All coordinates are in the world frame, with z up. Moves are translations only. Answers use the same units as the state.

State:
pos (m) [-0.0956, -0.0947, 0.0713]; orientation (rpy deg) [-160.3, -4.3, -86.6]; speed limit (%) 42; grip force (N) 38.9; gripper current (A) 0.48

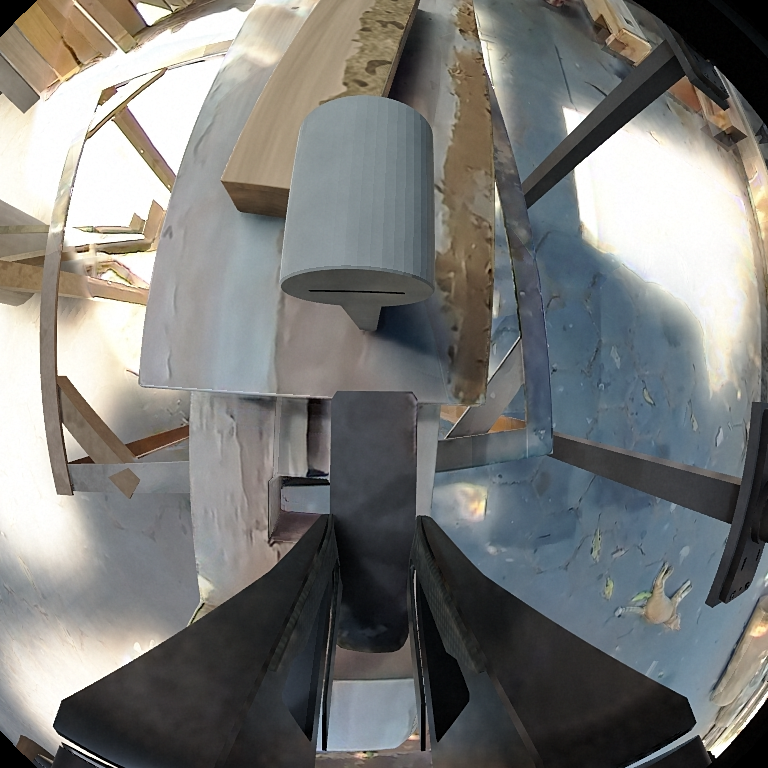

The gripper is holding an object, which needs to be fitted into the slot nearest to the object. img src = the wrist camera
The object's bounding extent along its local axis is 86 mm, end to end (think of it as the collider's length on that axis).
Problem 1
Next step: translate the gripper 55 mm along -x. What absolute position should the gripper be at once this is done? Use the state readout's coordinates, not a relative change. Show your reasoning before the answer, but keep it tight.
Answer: Now at [-0.0956, -0.0947, 0.0713]
Move by [-0.0550, 0.0000, 0.0000]
x: -0.0956 - 0.0550 = -0.1506
y: -0.0947 + 0.0000 = -0.0947
z: 0.0713 + 0.0000 = 0.0713
Final answer: [-0.1506, -0.0947, 0.0713]
